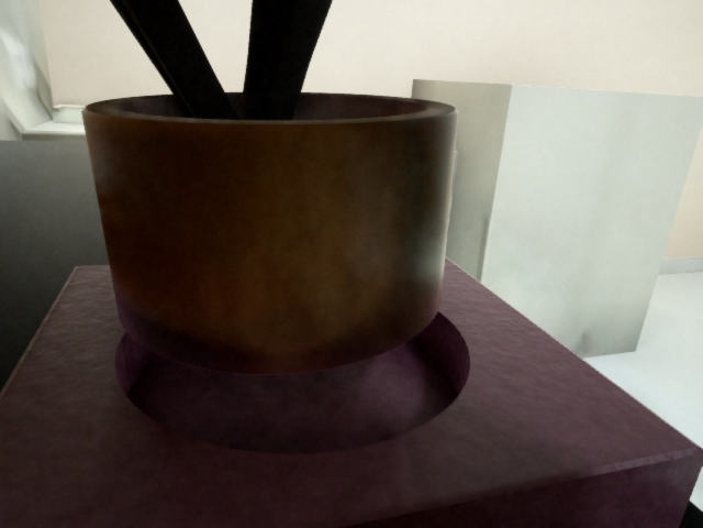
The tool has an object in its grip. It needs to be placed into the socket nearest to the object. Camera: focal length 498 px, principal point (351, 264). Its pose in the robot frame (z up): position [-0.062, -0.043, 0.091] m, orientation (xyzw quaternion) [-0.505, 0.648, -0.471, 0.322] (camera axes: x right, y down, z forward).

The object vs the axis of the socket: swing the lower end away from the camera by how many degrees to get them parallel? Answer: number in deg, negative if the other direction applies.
-2
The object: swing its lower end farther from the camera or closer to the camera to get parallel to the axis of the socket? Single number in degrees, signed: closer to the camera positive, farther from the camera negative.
+2
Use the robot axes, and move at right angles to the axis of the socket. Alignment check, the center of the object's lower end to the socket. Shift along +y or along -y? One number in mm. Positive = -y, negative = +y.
+1
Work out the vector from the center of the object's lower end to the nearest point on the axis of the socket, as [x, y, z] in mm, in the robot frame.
[-14.1, -1.2, 0.0]
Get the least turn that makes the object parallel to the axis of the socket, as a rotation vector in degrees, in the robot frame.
[3, 1, 0]
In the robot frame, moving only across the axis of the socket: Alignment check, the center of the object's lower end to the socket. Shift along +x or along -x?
-x
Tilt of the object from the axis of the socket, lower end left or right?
Right
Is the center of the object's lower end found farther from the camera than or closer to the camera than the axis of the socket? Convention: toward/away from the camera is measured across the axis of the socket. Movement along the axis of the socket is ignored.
Farther
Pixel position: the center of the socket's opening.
(299, 334)
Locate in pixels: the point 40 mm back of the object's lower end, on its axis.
(280, 136)
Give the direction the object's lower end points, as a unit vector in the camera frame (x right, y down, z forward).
[-0.02, 0.92, 0.38]
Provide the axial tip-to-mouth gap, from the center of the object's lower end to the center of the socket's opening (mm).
7 mm
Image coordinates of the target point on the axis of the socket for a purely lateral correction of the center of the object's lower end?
(300, 308)
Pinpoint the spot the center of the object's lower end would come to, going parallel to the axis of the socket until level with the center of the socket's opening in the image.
(285, 310)
